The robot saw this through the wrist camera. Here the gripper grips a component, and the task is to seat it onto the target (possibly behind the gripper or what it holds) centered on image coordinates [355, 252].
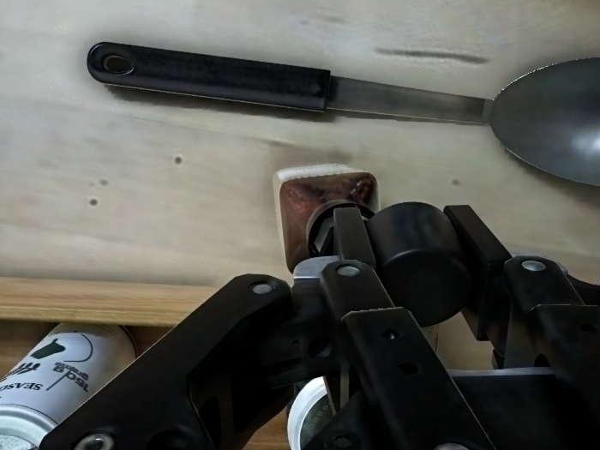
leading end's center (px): (405, 240)
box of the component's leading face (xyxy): [358, 201, 453, 276]
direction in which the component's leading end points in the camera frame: [-0.03, -0.59, 0.81]
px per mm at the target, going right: 3.3
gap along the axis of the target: 14.7 mm
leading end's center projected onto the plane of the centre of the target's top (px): (393, 232)
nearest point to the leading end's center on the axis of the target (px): (364, 263)

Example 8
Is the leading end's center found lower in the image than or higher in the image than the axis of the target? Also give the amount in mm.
6.1 mm higher

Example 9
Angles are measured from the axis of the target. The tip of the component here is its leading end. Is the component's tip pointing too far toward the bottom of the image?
No

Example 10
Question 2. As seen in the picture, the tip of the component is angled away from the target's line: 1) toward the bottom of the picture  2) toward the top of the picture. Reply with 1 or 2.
2
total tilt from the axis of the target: 28 degrees
